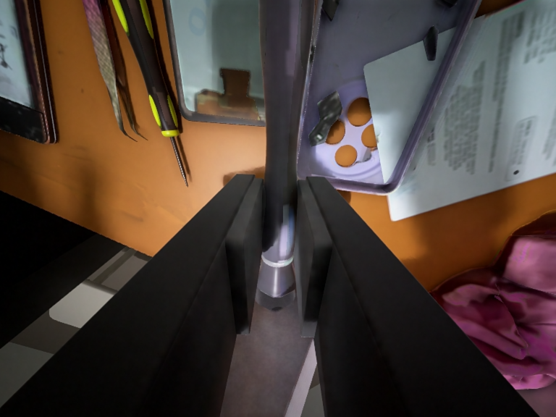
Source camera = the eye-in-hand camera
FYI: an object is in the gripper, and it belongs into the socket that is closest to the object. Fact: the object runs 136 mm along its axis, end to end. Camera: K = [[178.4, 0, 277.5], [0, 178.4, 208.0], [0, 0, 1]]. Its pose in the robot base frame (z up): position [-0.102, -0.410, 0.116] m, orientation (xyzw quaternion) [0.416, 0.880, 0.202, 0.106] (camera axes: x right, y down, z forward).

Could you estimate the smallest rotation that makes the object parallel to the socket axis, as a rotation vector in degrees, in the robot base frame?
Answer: [0, 0, 5]

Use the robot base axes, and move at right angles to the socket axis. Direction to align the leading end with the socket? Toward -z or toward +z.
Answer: -z

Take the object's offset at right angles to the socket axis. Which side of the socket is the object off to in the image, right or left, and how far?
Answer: Right, 1.0 mm

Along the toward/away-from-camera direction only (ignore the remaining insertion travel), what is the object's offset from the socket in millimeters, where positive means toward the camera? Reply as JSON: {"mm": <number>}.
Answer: {"mm": 2.2}

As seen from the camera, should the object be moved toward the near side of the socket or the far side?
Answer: far
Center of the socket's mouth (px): [275, 290]
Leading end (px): [276, 281]
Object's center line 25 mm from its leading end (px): [278, 234]
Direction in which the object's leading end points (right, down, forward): [-0.03, 0.90, 0.44]
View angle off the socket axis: 39 degrees
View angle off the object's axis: 41 degrees
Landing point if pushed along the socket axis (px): [277, 294]
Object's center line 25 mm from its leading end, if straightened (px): [272, 234]
